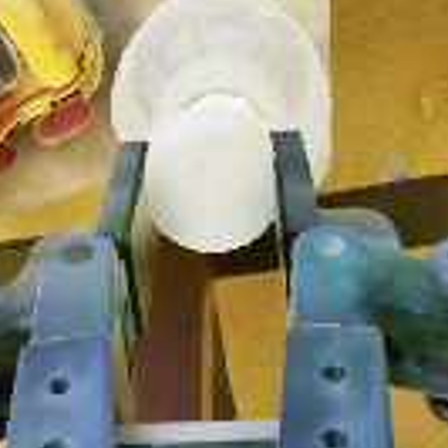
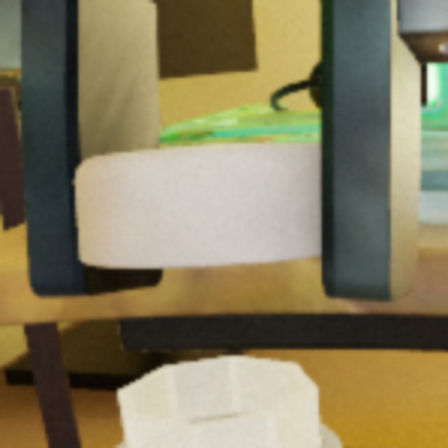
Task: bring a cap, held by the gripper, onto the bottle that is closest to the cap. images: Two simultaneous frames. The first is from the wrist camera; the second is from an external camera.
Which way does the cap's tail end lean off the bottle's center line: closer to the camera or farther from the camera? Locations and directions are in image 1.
farther
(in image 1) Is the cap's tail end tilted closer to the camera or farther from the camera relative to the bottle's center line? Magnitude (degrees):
5.3 deg farther
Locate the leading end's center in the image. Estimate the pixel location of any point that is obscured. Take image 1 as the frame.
(212, 169)
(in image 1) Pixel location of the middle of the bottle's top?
(220, 147)
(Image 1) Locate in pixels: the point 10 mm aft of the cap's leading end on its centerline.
(211, 190)
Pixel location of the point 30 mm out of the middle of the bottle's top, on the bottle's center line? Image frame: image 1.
(220, 191)
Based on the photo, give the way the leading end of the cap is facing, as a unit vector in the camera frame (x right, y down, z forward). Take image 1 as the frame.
[0.05, -0.23, 0.97]
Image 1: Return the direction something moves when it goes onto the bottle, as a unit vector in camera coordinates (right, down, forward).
[0.05, -0.14, 0.99]
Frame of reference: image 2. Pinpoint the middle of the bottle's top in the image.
(215, 388)
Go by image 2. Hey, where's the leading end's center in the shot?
(215, 249)
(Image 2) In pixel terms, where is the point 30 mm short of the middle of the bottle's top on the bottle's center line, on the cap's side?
(184, 123)
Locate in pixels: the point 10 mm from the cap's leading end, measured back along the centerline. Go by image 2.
(208, 156)
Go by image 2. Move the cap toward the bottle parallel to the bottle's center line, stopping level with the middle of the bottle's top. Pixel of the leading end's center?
(229, 388)
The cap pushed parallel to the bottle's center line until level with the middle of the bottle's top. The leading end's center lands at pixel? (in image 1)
(212, 148)
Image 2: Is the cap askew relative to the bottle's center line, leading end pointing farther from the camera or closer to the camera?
closer
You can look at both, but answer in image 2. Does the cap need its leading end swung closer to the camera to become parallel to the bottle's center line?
no
